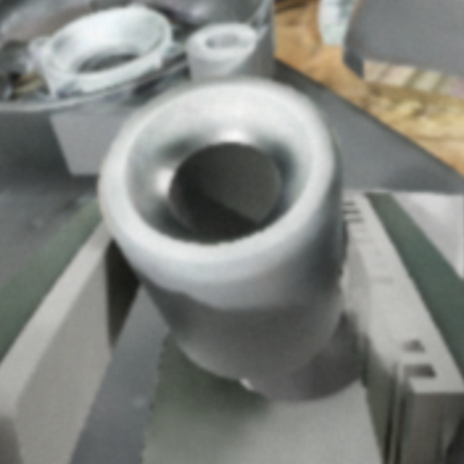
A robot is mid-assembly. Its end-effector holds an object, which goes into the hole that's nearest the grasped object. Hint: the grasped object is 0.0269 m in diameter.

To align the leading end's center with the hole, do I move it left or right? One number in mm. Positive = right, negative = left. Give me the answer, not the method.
5.3
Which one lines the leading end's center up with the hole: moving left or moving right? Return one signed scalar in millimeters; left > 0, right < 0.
-5.3
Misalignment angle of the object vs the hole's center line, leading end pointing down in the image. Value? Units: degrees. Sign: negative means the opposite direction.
3
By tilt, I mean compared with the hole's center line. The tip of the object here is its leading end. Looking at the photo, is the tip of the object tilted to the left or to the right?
To the left.
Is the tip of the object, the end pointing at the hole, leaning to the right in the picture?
No
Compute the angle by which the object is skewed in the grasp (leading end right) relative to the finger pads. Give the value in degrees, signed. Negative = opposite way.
5
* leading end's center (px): [253, 295]
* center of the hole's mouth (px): [301, 313]
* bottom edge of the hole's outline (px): [301, 402]
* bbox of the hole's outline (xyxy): [215, 231, 391, 402]
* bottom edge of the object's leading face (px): [251, 380]
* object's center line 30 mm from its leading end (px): [223, 185]
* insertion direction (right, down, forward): [0.23, 0.24, 0.94]
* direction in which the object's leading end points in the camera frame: [0.06, 0.30, 0.95]
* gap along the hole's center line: 9.0 mm
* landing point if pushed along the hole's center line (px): [268, 314]
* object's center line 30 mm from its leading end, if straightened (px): [179, 201]
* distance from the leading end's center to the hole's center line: 5.3 mm
